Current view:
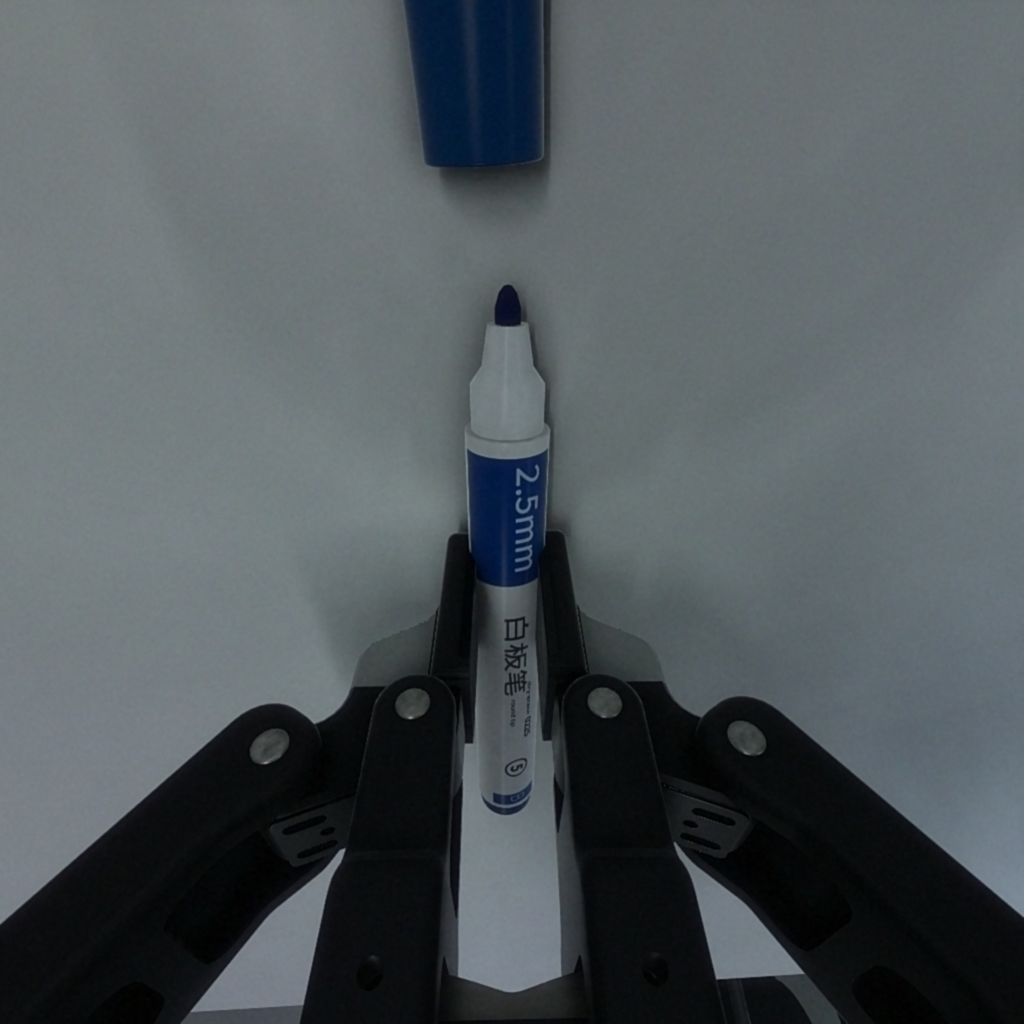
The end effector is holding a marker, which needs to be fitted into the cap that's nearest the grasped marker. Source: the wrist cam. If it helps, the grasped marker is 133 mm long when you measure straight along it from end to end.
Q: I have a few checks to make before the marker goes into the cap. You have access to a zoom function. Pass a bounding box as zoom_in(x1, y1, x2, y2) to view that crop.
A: zoom_in(240, 30, 700, 490)
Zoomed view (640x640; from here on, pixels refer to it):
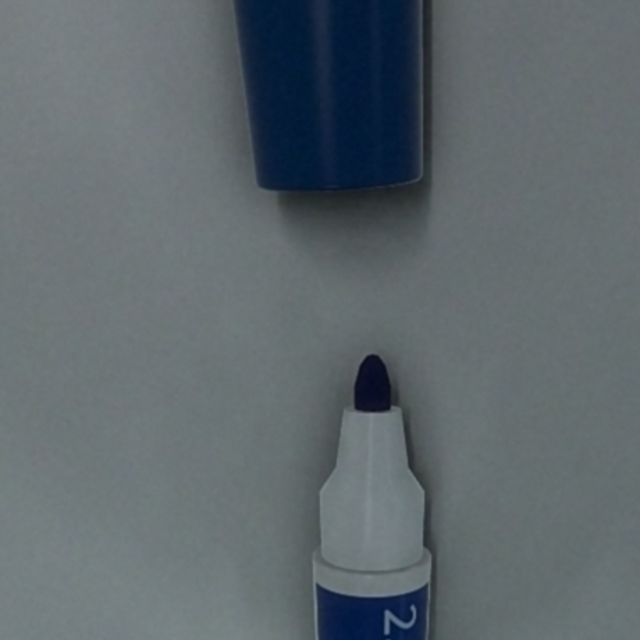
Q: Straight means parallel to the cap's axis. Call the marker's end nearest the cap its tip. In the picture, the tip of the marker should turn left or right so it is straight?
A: left
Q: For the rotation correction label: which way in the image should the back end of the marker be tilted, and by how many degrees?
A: Right, 3°
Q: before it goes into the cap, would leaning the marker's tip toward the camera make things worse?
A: no
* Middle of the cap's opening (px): (339, 183)
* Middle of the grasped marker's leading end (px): (372, 353)
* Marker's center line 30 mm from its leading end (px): (371, 595)
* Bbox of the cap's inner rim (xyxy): [269, 176, 410, 191]
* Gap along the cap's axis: 16.6 mm
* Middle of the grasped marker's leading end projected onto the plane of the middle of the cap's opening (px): (364, 179)
